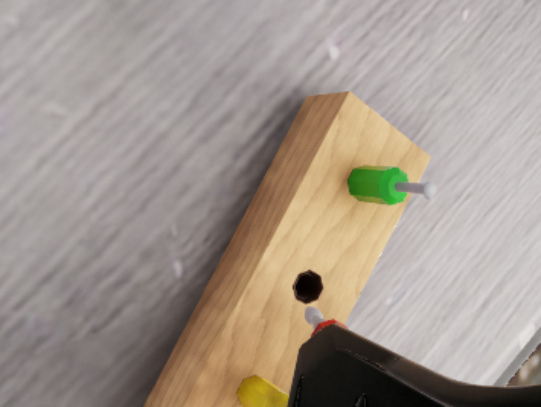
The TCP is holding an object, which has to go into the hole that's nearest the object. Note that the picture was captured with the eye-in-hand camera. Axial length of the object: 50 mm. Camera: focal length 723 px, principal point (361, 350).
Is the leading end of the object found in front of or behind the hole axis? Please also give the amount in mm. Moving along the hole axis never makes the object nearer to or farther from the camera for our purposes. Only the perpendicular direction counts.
2.1 mm in front
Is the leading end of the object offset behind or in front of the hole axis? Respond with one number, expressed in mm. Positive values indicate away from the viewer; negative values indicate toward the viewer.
-2.1
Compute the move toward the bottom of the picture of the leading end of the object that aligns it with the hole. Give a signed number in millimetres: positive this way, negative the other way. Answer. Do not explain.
-5.4
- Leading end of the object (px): (307, 308)
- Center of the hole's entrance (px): (308, 287)
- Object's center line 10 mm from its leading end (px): (319, 324)
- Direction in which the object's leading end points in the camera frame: [-0.36, -0.44, 0.82]
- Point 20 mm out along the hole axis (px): (343, 300)
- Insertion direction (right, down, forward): [-0.51, -0.24, 0.83]
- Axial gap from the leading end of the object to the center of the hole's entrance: 8.1 mm
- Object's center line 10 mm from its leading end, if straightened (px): (325, 316)
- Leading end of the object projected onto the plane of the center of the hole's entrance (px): (294, 303)
